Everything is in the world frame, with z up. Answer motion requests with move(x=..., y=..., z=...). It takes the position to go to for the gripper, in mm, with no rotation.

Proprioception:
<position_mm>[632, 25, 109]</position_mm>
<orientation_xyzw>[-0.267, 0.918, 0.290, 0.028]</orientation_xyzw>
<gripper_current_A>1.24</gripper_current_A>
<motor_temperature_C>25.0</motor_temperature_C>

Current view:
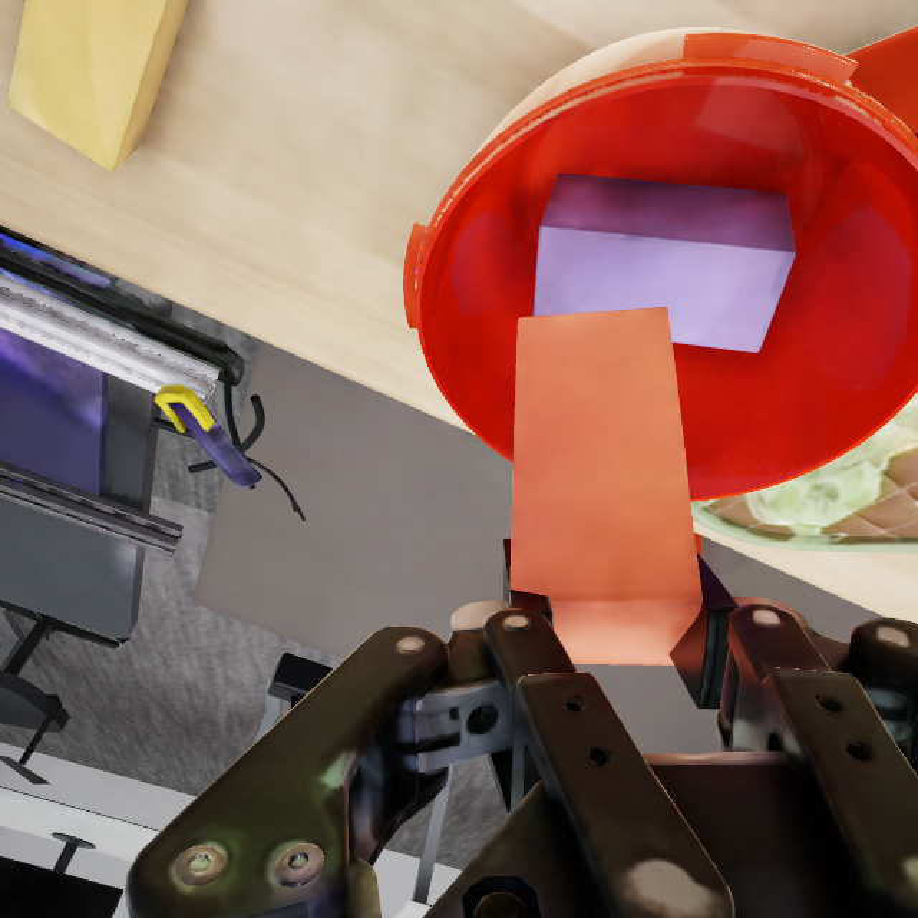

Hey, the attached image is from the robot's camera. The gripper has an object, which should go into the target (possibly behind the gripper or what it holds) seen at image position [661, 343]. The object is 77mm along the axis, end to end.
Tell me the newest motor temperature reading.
25.0 C
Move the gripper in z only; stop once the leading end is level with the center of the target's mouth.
move(x=632, y=25, z=101)
